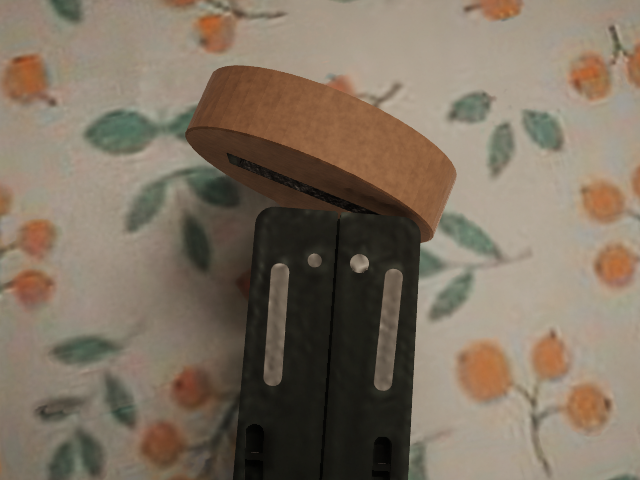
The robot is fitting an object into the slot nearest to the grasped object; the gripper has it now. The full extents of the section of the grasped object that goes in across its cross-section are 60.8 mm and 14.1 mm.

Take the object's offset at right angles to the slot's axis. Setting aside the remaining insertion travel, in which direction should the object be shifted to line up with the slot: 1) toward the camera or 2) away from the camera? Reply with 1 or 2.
2
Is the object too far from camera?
No
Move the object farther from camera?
Yes
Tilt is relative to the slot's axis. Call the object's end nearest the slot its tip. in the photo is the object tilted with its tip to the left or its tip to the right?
left
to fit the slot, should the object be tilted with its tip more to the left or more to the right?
right
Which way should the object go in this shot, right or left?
It should go left.
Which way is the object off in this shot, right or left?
It's off to the right.
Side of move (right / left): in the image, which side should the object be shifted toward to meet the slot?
Left
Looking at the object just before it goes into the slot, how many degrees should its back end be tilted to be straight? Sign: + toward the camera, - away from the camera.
-3°
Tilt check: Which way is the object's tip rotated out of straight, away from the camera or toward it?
The tip is rotated 3° away from the camera.
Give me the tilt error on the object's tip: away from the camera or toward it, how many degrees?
Away from the camera, 3°
